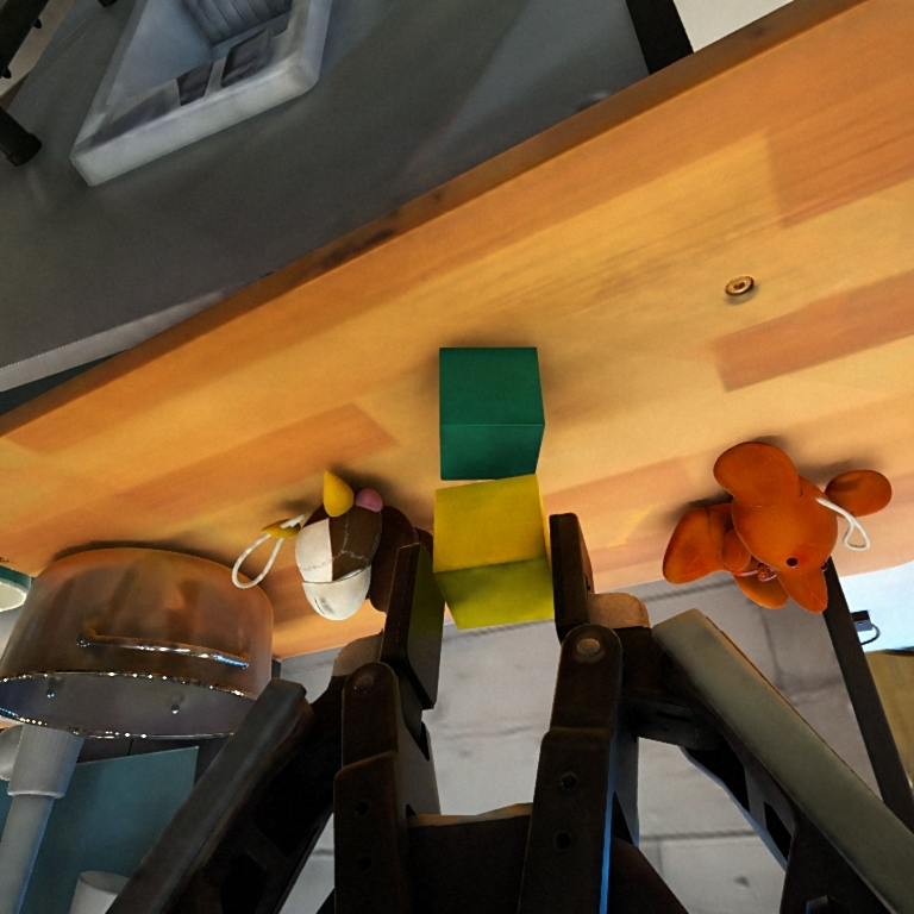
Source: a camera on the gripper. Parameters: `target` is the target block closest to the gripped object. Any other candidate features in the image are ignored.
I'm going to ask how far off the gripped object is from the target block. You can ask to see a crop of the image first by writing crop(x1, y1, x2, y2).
crop(400, 380, 680, 660)
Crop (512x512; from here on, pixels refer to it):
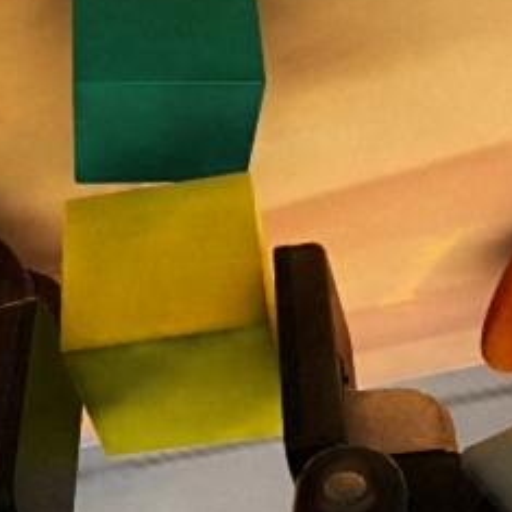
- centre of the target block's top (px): (165, 137)
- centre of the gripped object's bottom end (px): (172, 243)
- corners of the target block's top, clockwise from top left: (71, 84), (268, 82), (247, 184), (73, 186)
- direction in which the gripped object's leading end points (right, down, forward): [-0.01, -0.71, 0.71]
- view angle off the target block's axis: 57°
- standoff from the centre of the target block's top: 13 mm
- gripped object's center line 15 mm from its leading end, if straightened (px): (177, 328)
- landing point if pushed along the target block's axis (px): (169, 174)
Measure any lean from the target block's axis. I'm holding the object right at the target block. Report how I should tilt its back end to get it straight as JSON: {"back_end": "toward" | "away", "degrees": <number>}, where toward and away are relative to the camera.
{"back_end": "away", "degrees": 12}
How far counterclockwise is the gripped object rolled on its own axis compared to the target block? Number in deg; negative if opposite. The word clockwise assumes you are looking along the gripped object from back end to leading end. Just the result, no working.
13
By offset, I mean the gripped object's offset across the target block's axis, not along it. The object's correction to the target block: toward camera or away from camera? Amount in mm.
Toward camera, 11 mm.
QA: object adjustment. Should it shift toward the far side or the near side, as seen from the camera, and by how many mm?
Near side, 11 mm
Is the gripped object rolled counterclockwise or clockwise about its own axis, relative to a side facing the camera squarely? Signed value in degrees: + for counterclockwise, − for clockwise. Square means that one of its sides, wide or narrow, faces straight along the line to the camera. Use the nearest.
8
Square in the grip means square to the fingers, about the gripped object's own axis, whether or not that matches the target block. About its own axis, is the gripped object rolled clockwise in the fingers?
yes
